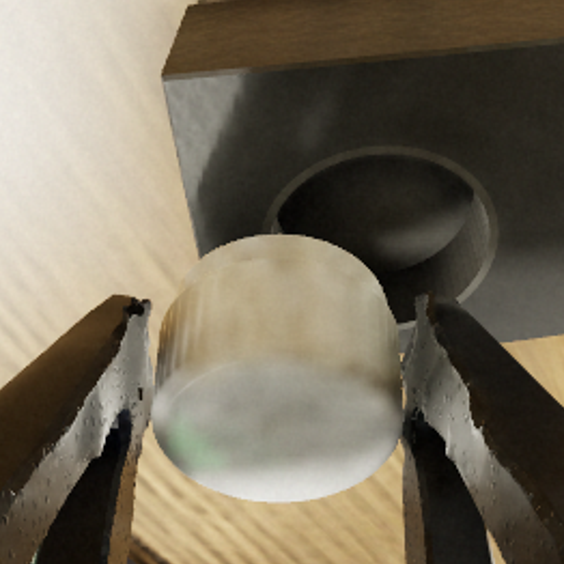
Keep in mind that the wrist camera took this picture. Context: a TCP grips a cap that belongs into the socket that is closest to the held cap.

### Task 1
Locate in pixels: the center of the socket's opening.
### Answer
(380, 247)

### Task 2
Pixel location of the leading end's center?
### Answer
(279, 317)

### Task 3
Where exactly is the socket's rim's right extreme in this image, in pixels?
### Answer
(489, 241)

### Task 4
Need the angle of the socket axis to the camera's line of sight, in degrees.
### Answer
39°

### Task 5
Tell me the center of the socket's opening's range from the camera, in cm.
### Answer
11.3 cm

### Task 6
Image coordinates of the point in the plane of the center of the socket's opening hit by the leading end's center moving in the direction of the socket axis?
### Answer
(282, 270)

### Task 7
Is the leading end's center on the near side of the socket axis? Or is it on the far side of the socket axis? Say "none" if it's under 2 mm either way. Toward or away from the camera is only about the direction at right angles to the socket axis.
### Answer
far side

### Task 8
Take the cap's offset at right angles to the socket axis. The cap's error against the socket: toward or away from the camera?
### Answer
Away

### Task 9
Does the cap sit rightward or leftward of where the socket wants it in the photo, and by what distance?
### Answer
Leftward, 14 mm

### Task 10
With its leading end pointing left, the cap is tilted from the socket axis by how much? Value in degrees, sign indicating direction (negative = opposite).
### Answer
1
